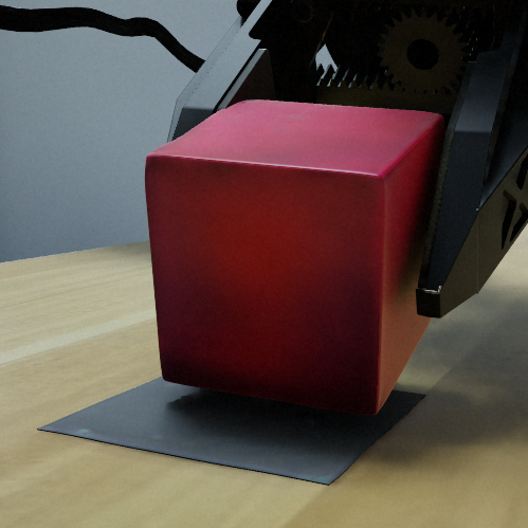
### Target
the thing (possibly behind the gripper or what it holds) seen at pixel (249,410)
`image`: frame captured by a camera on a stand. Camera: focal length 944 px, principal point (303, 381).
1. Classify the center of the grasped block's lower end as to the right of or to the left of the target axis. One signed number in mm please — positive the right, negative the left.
9.4
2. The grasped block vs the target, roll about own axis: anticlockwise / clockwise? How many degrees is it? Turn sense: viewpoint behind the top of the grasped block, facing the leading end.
anticlockwise, 1°
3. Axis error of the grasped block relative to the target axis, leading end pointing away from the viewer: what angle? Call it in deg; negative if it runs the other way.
15
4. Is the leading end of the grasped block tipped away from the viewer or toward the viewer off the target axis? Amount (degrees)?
away, 15°
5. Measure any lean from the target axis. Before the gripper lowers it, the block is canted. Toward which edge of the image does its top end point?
Left
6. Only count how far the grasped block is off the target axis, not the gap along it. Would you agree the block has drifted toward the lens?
No
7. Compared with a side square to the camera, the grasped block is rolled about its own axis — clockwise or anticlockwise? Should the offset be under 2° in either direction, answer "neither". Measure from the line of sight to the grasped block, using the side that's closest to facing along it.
clockwise
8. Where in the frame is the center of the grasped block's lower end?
(305, 349)
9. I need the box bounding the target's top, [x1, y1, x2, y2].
[29, 361, 427, 485]
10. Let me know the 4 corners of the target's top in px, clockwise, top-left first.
(29, 430), (193, 361), (427, 394), (333, 485)
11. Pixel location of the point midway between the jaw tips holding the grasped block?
(277, 278)
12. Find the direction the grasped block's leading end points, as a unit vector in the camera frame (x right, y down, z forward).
[0.02, 0.87, 0.49]
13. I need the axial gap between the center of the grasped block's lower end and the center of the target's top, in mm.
8.2 mm
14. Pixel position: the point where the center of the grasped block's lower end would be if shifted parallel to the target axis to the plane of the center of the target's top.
(302, 392)
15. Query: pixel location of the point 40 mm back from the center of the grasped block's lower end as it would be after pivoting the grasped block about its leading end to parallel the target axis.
(316, 123)
